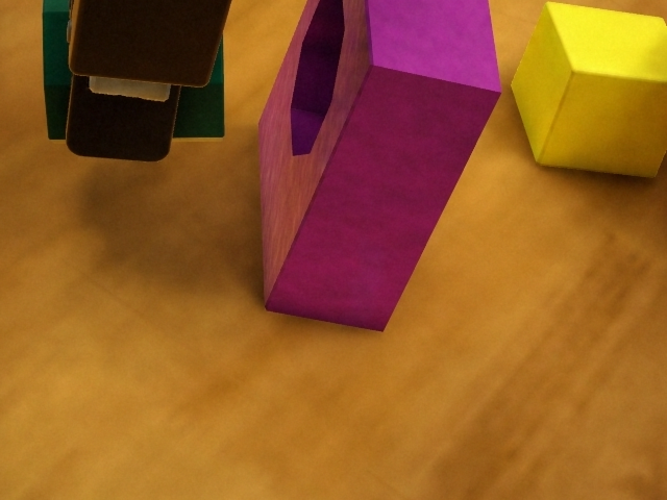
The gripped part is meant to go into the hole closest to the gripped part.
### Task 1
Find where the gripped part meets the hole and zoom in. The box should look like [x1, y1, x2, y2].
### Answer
[0, 0, 410, 410]
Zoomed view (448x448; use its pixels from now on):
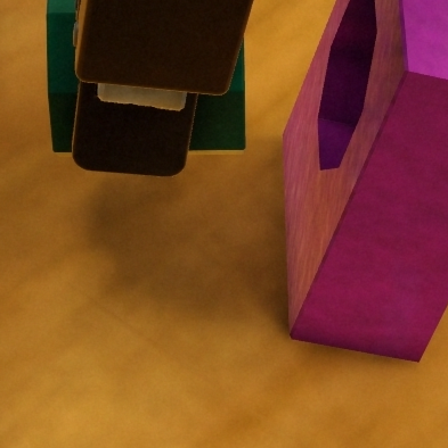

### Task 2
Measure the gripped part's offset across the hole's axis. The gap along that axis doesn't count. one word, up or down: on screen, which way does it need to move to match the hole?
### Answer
up

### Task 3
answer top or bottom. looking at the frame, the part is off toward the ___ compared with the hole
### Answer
bottom

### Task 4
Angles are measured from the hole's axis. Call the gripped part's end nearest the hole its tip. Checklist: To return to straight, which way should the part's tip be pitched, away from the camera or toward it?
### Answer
The tip should be pitched 10° away from the camera.

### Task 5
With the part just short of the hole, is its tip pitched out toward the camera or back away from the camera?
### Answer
Out toward the camera

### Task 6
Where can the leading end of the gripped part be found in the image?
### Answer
(244, 58)

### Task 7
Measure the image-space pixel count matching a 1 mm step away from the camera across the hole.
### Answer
1.1

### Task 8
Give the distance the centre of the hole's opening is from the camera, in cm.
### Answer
50.3 cm

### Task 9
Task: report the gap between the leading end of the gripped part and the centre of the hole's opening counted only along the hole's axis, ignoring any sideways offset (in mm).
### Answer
21 mm

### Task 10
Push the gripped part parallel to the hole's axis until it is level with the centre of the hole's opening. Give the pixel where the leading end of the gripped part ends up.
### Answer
(345, 80)

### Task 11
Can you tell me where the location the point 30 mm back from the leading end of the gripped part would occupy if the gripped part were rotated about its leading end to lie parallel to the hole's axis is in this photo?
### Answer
(97, 27)
